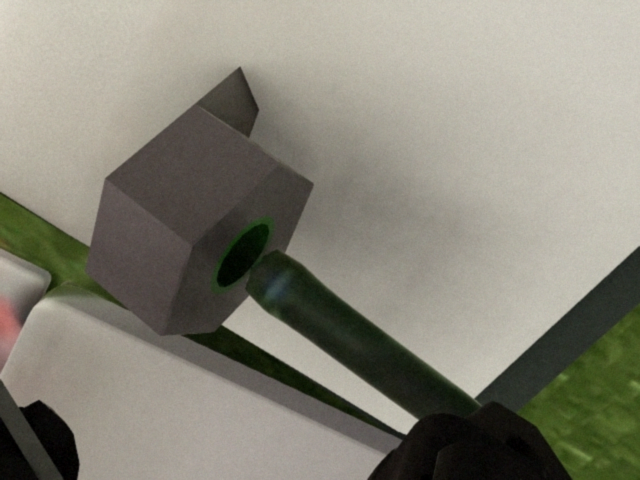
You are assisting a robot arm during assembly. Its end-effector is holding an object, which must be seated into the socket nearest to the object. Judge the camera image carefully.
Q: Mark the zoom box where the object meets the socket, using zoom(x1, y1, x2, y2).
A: zoom(160, 150, 450, 440)
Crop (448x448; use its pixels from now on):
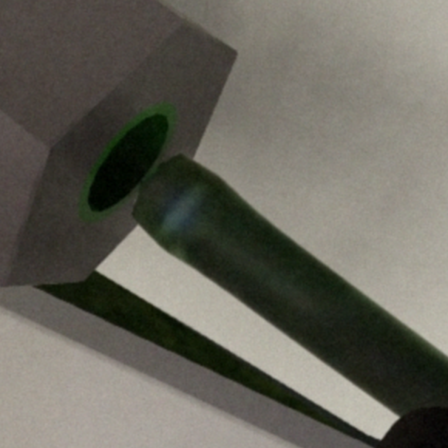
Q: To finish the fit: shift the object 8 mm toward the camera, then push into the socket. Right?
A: Yes. It's already straight, so go ahead.
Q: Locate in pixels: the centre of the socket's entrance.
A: (129, 163)
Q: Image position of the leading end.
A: (151, 181)
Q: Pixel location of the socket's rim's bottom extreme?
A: (92, 211)
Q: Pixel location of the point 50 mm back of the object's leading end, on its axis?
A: (366, 345)
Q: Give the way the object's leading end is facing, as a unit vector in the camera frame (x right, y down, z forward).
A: [-0.78, -0.56, 0.27]
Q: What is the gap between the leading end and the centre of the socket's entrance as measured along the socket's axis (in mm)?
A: 3 mm
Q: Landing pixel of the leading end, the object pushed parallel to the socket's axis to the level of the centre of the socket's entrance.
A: (140, 173)
